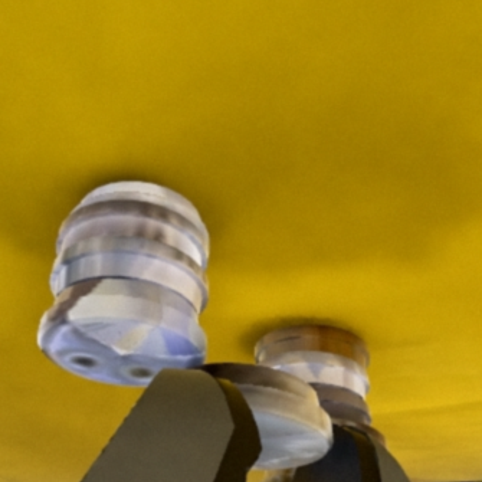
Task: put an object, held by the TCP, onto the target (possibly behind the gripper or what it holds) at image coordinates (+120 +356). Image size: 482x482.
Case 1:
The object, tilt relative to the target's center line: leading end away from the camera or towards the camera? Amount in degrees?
away, 1°

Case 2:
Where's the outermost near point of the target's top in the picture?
(115, 314)

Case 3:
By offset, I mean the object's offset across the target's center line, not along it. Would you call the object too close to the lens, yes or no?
No

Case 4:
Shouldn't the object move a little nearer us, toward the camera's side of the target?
Yes

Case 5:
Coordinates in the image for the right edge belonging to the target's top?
(206, 364)

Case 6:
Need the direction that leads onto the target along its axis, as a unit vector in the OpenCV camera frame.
[0.11, -0.74, 0.66]

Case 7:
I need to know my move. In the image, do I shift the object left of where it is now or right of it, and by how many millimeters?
Left of it, 18.1 mm

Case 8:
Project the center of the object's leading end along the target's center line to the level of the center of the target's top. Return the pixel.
(238, 379)

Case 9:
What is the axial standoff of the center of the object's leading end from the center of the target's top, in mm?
2.7 mm

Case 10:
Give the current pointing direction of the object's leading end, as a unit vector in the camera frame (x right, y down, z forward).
[0.12, -0.72, 0.68]

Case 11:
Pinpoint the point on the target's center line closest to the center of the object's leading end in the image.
(118, 373)

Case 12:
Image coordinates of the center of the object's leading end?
(238, 396)
